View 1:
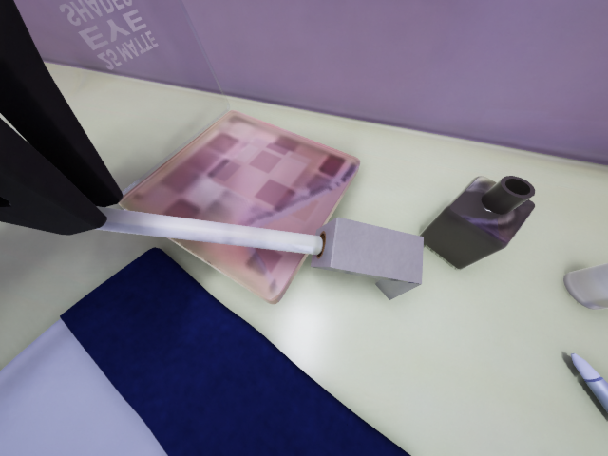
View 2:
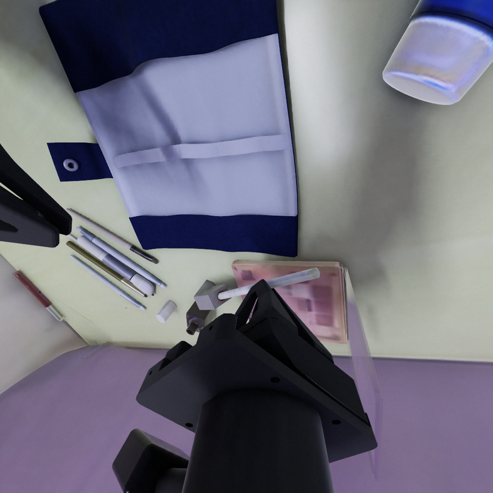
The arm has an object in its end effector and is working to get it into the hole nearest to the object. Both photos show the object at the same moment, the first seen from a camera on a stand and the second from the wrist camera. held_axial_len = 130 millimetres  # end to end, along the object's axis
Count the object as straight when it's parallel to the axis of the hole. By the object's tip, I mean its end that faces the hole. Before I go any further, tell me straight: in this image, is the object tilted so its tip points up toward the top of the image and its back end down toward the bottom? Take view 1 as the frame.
Yes

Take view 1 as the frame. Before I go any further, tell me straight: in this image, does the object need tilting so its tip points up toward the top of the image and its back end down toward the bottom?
No

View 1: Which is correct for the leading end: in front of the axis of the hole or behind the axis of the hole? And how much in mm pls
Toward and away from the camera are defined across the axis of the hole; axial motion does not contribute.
2 mm in front
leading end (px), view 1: [321, 245]
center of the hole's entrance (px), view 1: [320, 244]
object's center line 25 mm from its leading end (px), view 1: [255, 237]
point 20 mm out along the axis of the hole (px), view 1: [270, 234]
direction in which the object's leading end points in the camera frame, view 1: [0.97, 0.13, 0.19]
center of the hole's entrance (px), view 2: [221, 296]
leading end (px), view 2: [220, 296]
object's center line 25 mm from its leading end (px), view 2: [232, 293]
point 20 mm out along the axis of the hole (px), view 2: [231, 294]
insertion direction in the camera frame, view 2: [-0.61, 0.21, 0.77]
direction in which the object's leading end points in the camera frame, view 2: [-0.58, 0.28, 0.77]
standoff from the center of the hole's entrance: 0 mm
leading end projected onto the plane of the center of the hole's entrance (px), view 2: [220, 296]
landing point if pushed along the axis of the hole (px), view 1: [321, 245]
